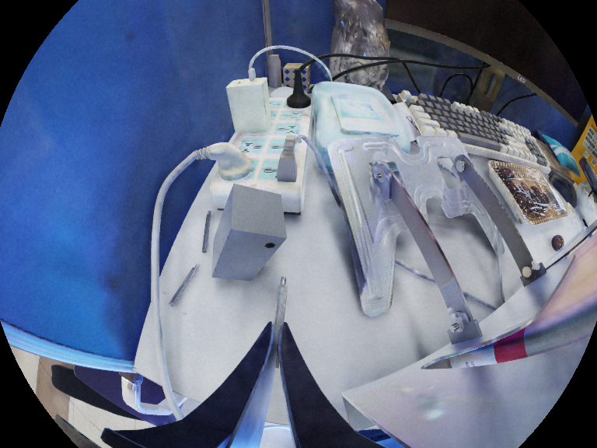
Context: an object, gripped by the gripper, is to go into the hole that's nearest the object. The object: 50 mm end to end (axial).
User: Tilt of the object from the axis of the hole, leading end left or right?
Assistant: Right
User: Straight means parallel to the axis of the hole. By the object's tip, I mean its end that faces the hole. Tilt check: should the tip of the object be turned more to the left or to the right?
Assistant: left
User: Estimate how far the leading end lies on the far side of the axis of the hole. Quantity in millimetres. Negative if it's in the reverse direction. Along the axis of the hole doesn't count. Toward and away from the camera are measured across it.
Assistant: -4.5
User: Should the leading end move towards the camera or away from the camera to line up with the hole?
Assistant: Away
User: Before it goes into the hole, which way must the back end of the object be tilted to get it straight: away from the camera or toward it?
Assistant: The back end must be tilted 7° away from the camera.
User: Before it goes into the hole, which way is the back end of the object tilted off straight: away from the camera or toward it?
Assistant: The back end is tilted 7° toward the camera.
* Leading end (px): x=283, y=277
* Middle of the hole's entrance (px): x=270, y=245
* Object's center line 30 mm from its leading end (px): x=277, y=329
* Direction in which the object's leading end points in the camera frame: [0.08, -0.73, 0.68]
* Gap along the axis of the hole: 24.2 mm
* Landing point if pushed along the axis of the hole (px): x=279, y=240
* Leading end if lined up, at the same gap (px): x=273, y=281
